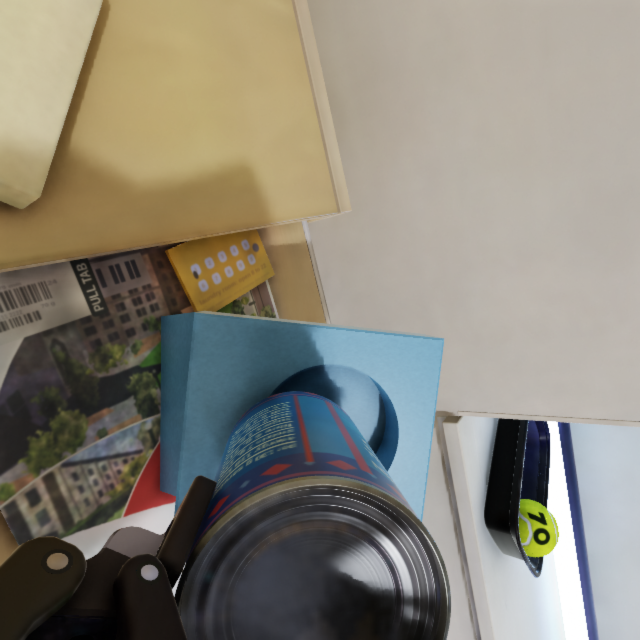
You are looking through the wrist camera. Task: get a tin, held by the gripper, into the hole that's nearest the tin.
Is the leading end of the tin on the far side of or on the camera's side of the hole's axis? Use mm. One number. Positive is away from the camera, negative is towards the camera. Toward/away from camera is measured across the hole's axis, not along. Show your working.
Leading end at [294, 459], hole at [328, 436]
Gap along the axis ≈ 0.9 mm
Pushed straight in, it lands at [294, 458]
Its miss has a component of 10.9 px away from the camera
Scale that way ≈ 1.82 px/mm
Offset = 10.9 / 1.82 = 6.0 mm
Answer: 6.0
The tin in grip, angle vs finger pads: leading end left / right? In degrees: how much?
1° left
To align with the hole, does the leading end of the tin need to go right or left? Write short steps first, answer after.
Leading end at [294, 459], hole at [328, 436]
Gap along the axis ≈ 0.9 mm
Pushed straight in, it lands at [294, 458]
Its miss has a component of 38.9 px left
Scale that way ≈ 1.88 px/mm
Offset = 38.9 / 1.88 = 20.7 mm
Answer: Right
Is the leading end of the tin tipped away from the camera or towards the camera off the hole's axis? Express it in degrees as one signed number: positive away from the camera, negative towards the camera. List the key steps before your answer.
If it were straight, the tin would be seen about 22° from end-on
It's seen about 21° from end-on
Its tail end leans 22 - 21 = 1° towards the camera, so its leading end points away from the camera
Answer: 1
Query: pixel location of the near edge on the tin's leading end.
[276, 393]
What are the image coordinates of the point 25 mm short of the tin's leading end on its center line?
[297, 478]
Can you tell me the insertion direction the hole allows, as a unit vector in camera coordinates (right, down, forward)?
[-0.12, -0.05, 0.99]
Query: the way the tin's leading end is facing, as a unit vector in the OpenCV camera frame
[-0.11, -0.04, 0.99]
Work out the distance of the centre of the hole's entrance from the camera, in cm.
23.0 cm
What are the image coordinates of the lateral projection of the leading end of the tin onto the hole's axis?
[328, 436]
